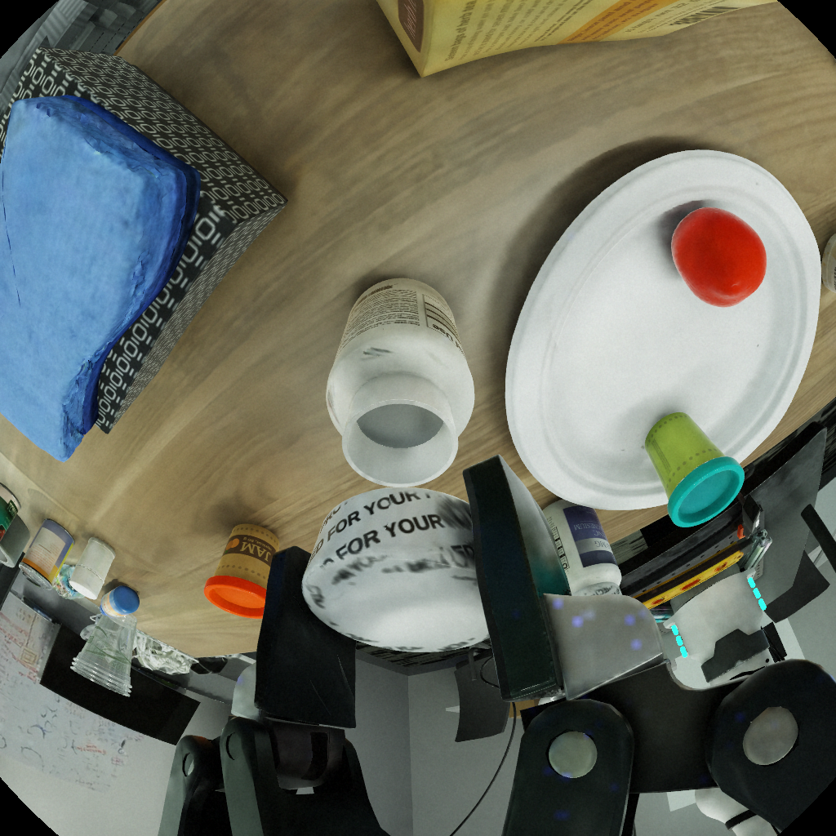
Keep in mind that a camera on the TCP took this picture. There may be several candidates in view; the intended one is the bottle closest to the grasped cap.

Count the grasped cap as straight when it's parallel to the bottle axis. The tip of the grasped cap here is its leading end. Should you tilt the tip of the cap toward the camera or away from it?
toward

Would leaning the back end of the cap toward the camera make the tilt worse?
Yes

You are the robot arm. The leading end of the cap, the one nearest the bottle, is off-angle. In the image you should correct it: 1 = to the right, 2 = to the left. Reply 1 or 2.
2

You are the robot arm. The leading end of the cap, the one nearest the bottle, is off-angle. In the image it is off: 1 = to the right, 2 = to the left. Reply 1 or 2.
1

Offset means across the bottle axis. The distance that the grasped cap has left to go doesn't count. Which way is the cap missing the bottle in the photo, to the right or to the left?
It's missing it to the right.

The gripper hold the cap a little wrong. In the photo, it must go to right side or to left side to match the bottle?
Left side

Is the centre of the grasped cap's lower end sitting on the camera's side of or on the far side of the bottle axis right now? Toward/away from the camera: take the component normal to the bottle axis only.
Far side

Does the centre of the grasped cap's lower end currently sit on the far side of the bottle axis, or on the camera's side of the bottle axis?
Far side

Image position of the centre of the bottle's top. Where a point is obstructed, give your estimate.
[400, 447]

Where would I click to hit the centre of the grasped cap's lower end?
[412, 547]

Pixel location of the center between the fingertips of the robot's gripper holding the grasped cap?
[400, 530]

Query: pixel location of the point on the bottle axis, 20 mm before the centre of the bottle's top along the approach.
[400, 506]

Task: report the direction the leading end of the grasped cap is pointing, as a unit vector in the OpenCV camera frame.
[0.06, -0.52, 0.85]

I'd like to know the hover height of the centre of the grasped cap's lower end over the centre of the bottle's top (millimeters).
29.9

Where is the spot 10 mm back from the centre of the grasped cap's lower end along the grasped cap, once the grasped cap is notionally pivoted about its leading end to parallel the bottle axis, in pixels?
[414, 589]

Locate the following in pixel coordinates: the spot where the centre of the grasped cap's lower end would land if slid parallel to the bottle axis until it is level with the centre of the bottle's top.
[410, 453]

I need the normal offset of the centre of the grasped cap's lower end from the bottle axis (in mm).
3.2
